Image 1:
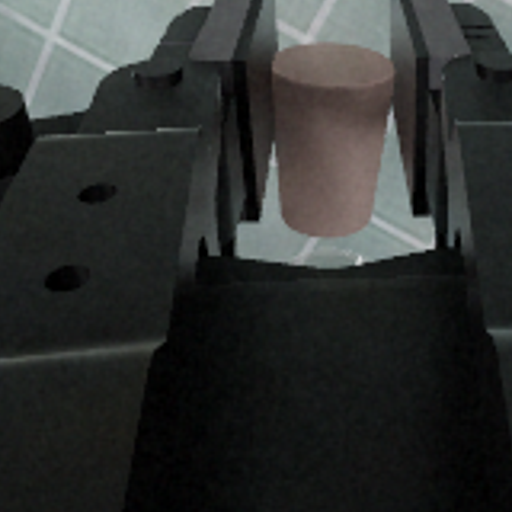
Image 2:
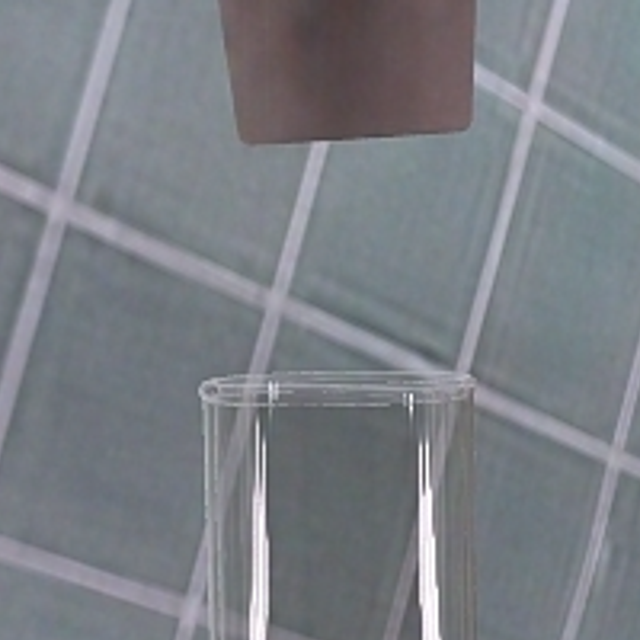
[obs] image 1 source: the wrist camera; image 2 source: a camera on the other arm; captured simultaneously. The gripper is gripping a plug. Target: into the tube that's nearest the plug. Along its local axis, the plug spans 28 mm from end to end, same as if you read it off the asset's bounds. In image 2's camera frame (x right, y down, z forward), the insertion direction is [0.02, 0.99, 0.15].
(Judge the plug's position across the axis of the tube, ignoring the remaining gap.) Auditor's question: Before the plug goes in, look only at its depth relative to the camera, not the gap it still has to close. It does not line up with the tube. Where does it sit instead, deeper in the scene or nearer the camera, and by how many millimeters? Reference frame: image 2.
Nearer the camera, 6.2 mm
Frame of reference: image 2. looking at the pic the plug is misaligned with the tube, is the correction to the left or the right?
to the left
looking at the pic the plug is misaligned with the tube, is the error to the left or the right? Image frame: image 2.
to the right
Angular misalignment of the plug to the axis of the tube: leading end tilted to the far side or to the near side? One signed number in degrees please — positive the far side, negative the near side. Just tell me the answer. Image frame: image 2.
+4.1
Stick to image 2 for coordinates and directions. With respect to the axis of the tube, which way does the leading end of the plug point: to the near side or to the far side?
Far side
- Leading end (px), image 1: [326, 214]
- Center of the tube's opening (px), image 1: [336, 276]
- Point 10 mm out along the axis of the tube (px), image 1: [343, 231]
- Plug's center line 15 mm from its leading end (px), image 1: [329, 135]
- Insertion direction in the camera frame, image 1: [-0.15, 0.90, 0.42]
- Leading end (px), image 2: [355, 138]
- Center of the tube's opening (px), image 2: [337, 379]
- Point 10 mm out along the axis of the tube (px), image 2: [335, 234]
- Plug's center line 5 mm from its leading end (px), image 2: [350, 60]
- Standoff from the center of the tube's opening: 16.1 mm
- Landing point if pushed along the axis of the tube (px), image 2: [359, 383]
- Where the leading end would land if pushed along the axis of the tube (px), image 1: [315, 291]
